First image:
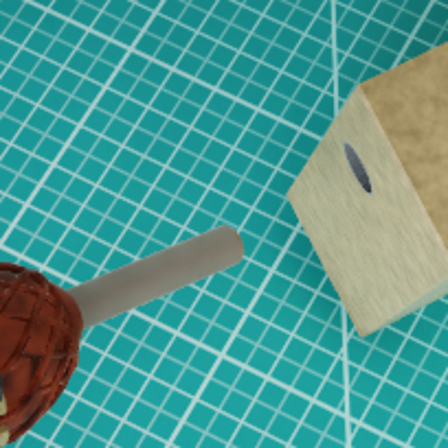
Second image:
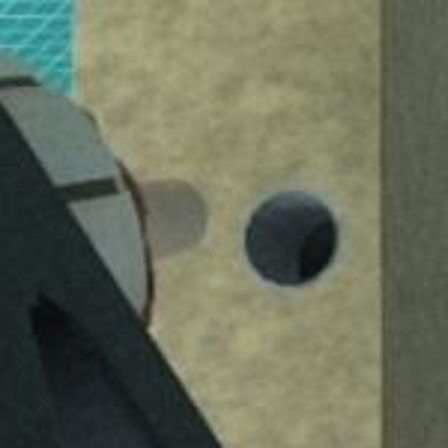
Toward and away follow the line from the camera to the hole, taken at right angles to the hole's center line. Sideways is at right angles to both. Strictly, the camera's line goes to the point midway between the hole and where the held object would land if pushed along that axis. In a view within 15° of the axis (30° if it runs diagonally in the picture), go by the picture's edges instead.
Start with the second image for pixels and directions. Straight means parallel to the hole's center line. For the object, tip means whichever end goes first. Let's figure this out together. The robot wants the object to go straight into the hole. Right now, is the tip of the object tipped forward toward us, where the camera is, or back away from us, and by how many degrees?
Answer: Back away from us, 8 degrees.
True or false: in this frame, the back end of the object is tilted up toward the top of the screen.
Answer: False
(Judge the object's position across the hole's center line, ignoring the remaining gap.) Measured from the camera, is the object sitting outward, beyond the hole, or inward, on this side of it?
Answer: Outward
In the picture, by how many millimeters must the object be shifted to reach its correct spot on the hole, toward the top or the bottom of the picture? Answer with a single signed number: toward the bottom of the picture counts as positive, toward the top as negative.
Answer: -2 mm
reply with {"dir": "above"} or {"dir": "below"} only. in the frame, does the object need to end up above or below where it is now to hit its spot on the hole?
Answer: {"dir": "above"}
